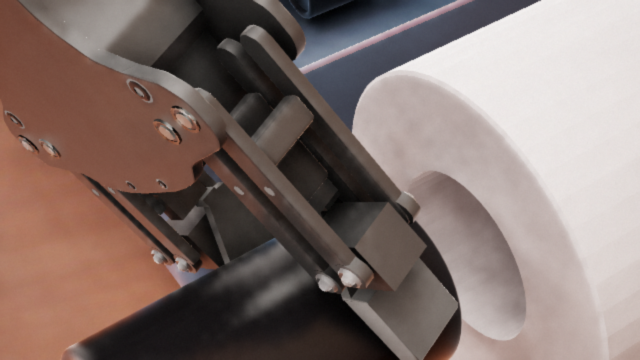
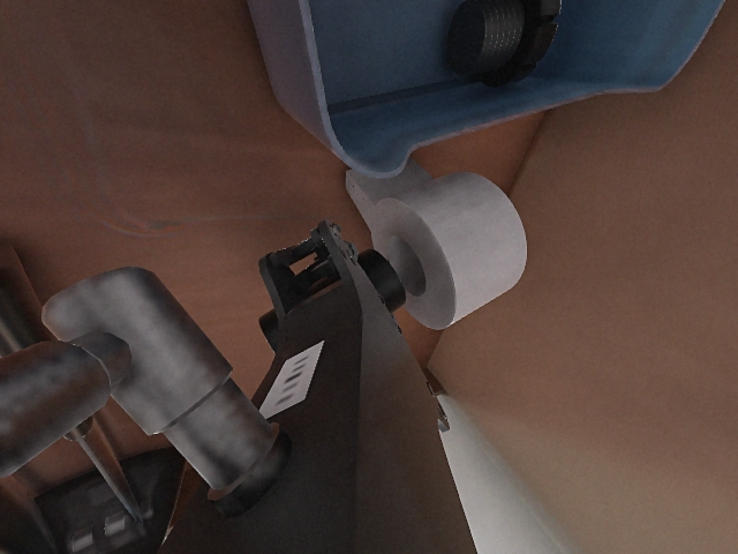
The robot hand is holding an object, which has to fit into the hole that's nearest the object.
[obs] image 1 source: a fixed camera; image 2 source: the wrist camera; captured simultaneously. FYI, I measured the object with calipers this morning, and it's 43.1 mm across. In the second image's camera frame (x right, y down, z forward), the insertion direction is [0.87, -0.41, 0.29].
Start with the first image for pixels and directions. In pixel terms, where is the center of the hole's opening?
(463, 256)

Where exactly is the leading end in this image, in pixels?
(397, 278)

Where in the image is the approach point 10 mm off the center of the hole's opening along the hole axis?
(429, 275)

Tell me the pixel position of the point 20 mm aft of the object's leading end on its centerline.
(328, 317)

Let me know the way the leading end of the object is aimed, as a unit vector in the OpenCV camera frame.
[0.79, -0.38, 0.49]

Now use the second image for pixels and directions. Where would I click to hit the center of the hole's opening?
(405, 267)

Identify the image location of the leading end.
(384, 277)

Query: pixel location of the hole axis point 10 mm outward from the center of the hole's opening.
(392, 273)

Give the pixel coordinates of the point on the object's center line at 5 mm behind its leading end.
(378, 281)

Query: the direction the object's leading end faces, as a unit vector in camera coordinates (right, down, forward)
[0.80, -0.52, 0.30]

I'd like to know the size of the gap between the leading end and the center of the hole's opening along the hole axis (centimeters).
1.75

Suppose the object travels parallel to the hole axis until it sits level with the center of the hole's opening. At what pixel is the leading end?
(406, 266)

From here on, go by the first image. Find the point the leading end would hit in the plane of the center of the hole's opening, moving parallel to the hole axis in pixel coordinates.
(457, 245)

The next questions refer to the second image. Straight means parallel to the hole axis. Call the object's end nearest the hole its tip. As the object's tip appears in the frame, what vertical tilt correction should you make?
Tip tilted down

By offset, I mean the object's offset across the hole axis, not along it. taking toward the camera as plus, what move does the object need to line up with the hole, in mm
-2.9 mm

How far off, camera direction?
2.9 mm too close to the camera.
